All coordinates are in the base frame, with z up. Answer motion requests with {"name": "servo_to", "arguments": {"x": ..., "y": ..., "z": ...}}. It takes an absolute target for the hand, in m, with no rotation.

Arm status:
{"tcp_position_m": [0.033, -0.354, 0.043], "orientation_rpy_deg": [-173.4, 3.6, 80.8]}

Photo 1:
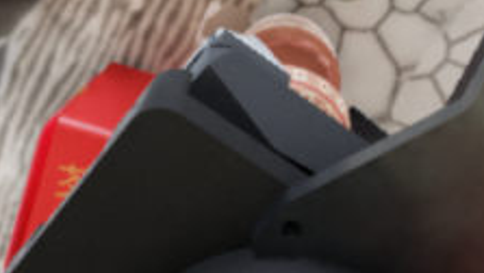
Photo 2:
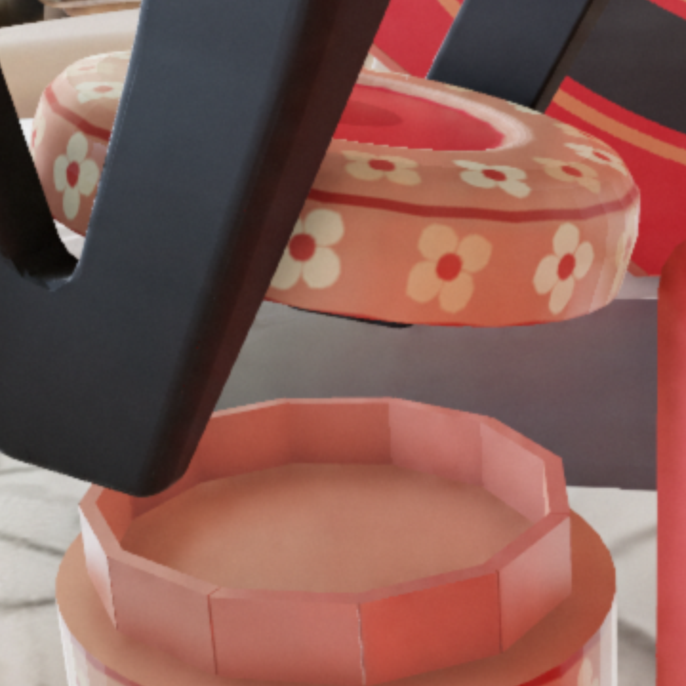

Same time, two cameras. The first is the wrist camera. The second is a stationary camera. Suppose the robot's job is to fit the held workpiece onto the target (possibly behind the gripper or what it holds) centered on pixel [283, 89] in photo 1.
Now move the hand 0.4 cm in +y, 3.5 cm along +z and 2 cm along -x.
{"name": "servo_to", "arguments": {"x": 0.013, "y": -0.350, "z": 0.078}}
